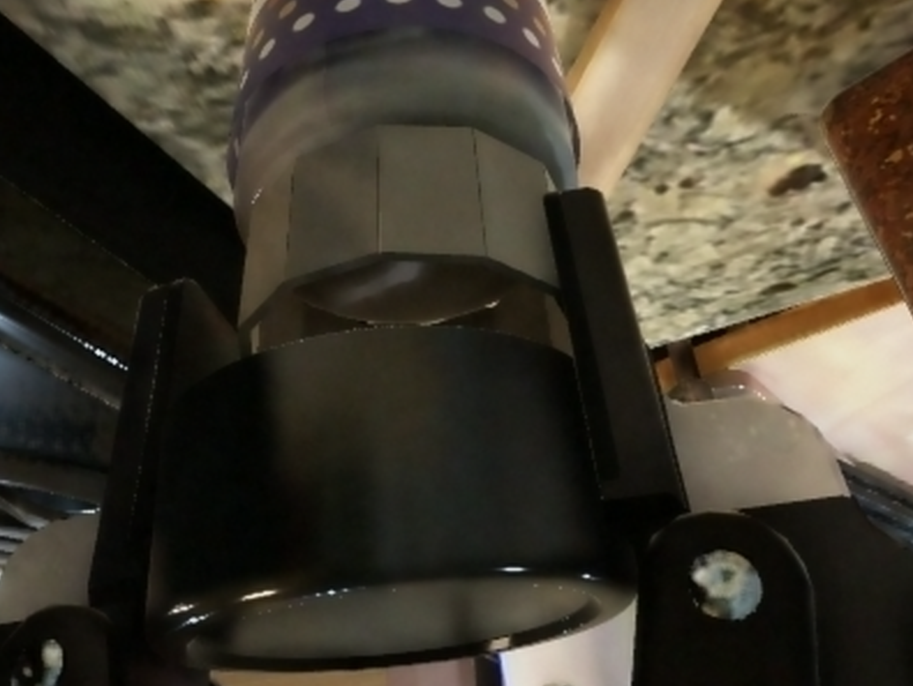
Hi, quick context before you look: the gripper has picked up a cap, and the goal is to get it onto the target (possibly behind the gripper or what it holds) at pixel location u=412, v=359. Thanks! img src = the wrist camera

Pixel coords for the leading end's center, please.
[384, 420]
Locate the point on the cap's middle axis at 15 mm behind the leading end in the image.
[393, 567]
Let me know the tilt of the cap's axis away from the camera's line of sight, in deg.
68
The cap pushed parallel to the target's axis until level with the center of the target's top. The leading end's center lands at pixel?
[384, 357]
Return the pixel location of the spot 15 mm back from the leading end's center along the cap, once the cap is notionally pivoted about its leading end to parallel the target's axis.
[385, 563]
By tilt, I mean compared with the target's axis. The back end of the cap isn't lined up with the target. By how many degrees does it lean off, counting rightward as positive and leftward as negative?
+3°
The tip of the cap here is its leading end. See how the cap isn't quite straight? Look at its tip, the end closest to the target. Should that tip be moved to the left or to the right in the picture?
Right
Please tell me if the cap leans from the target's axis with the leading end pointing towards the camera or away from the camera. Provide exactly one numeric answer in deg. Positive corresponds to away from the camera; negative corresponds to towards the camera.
-6
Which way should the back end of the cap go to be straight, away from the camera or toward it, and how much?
Toward the camera, 6 degrees.
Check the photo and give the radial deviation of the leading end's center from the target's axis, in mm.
3
